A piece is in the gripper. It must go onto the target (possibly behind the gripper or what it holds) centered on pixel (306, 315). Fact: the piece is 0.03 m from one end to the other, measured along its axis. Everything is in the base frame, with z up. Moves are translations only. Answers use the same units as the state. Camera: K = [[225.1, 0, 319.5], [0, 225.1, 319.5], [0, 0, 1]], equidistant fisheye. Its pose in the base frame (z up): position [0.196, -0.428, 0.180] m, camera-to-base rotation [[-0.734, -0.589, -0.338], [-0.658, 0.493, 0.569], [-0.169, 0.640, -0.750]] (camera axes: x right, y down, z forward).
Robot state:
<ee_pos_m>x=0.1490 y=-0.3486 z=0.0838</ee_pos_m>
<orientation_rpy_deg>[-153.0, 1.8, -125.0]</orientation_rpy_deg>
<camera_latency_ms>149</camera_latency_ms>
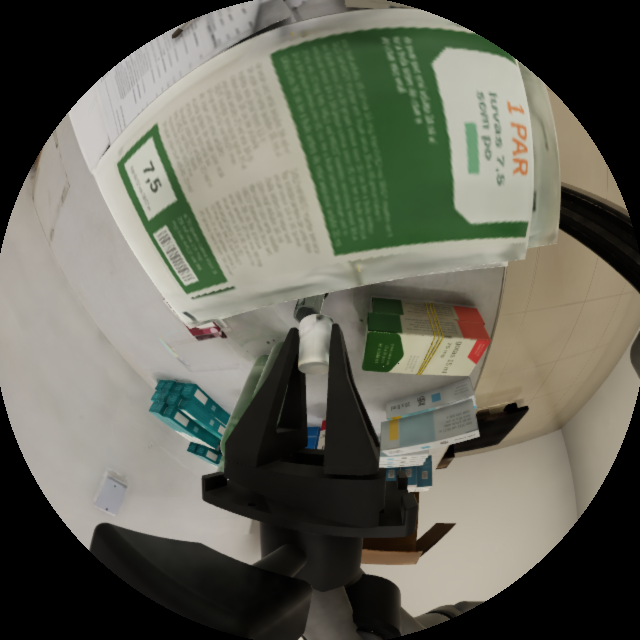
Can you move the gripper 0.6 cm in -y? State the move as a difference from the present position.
x=0.0000 y=-0.0060 z=0.0000
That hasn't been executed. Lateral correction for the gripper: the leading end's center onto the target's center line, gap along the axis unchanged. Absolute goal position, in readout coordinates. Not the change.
x=0.1553 y=-0.3436 z=0.0838
